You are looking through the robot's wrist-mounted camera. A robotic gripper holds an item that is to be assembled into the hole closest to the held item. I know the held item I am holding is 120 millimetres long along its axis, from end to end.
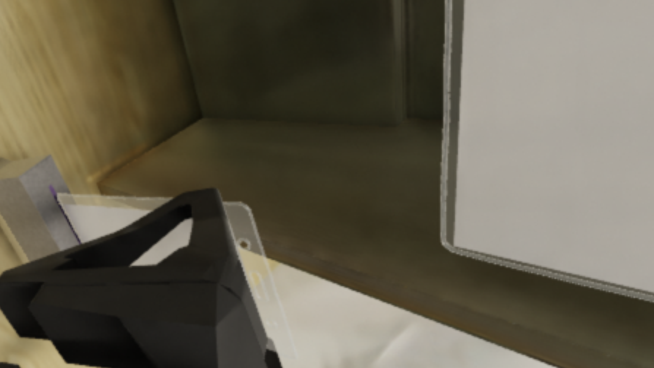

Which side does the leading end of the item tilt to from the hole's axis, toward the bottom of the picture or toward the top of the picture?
up
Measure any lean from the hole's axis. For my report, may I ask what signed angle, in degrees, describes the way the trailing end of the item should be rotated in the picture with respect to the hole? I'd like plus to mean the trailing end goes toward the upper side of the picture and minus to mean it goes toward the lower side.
+4°
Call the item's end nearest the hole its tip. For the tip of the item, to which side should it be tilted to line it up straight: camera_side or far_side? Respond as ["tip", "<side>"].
["tip", "camera_side"]
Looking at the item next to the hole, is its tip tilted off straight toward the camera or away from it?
Its tip is tilted off away from the camera.
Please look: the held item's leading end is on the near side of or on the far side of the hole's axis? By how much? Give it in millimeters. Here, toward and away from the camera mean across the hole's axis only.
3.5 mm to the near side
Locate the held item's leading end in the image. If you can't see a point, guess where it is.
(83,247)
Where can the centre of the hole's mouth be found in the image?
(84,248)
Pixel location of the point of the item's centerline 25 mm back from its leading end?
(110,253)
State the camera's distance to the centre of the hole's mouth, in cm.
24.4 cm
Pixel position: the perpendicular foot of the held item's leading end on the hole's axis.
(88,248)
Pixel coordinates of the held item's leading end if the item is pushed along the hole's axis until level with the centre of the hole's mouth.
(79,247)
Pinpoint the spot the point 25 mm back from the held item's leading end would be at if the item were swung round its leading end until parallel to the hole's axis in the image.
(114,249)
